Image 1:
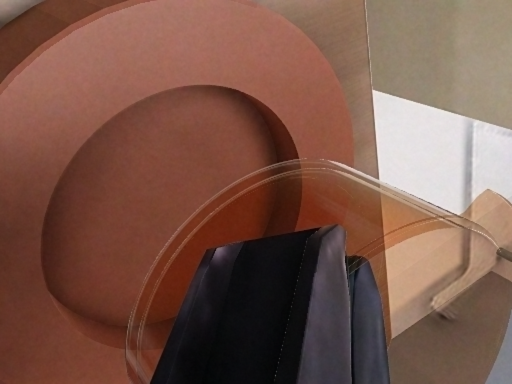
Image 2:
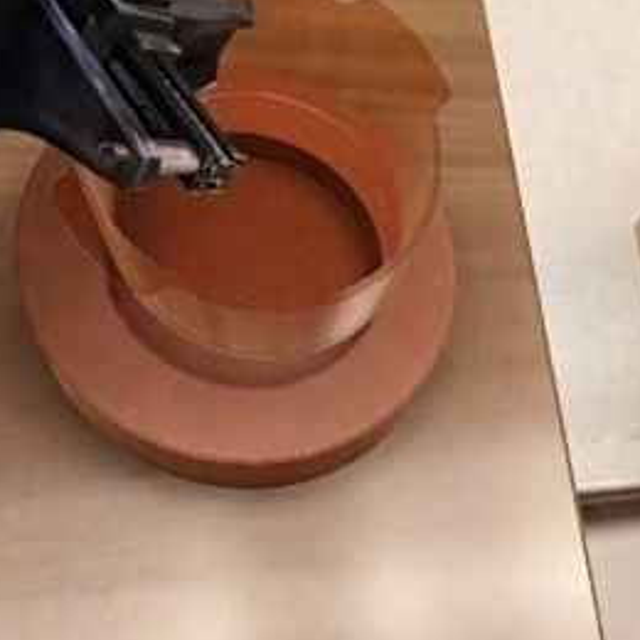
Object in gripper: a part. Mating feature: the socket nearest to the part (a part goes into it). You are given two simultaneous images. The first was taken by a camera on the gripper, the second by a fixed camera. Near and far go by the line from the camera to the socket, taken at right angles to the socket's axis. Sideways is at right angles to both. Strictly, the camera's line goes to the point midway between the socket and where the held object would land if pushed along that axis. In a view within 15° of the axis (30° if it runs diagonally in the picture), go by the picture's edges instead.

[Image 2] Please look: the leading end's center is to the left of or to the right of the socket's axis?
right

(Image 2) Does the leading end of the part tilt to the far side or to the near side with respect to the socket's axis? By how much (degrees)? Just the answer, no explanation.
far side, 1.2°

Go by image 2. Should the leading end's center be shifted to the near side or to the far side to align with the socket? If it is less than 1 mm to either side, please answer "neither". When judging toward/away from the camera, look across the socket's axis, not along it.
far side

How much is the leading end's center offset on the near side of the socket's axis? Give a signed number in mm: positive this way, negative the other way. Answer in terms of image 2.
7
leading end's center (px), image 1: (269,301)
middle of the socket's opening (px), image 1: (188,226)
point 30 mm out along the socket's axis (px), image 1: (244,276)
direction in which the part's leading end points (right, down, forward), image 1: [-0.56, -0.39, 0.73]
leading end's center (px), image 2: (260,221)
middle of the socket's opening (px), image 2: (246,257)
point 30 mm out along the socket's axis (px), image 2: (246,205)
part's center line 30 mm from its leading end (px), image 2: (262,160)
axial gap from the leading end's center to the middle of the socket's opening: 35 mm
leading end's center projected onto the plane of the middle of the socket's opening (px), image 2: (258,278)
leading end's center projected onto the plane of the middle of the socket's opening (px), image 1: (202,241)

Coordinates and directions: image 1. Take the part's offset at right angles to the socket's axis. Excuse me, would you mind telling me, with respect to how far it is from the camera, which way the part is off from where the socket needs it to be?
Too far from the camera

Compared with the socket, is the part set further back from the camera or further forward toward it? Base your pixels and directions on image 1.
Further back
